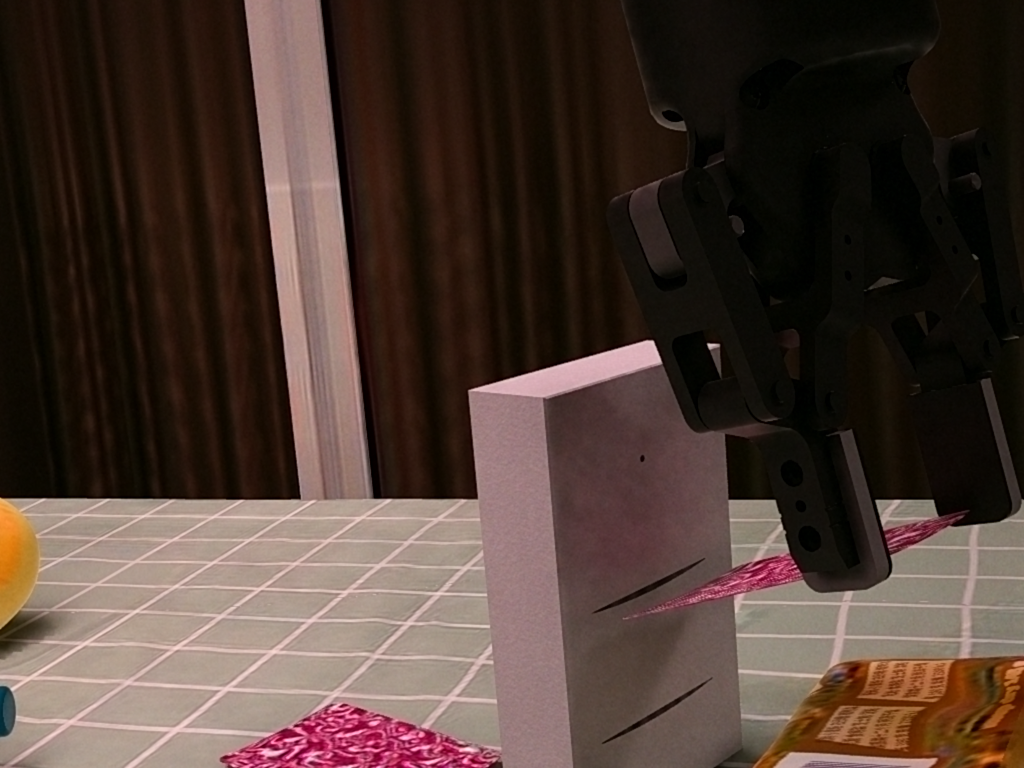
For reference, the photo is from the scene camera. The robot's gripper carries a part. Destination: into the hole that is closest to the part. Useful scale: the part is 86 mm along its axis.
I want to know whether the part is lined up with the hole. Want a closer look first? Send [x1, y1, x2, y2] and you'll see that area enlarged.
[424, 168, 1024, 768]
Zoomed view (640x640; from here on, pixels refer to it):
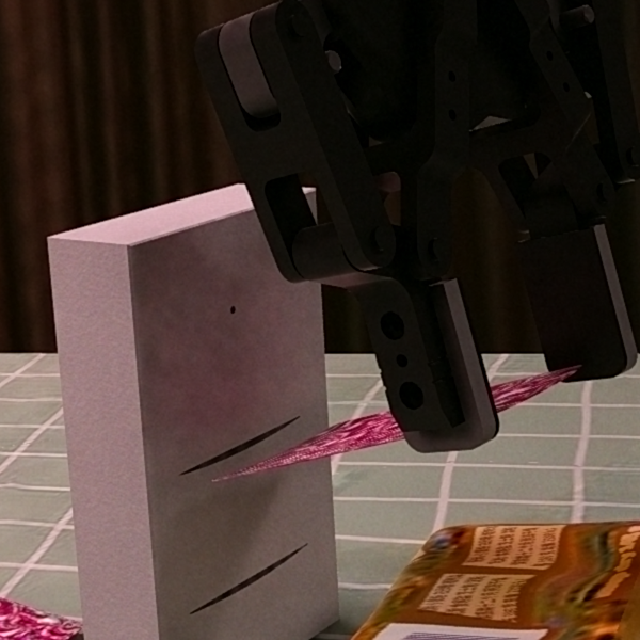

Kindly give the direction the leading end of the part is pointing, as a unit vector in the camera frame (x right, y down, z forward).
[-0.62, 0.27, 0.74]

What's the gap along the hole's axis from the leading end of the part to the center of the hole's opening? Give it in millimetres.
11.3 mm

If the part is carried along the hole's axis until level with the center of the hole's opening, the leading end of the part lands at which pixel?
[241, 447]

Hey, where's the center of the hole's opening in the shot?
[242, 447]

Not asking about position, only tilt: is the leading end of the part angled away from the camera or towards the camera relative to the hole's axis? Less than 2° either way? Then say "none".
away

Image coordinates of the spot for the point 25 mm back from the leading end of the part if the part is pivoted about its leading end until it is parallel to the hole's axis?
[349, 469]

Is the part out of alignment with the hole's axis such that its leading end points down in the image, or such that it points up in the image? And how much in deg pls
17° down

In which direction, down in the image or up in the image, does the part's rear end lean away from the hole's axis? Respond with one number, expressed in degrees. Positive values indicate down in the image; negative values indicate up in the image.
-17

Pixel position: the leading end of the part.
[274, 454]

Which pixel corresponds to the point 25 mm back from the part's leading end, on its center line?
[339, 438]
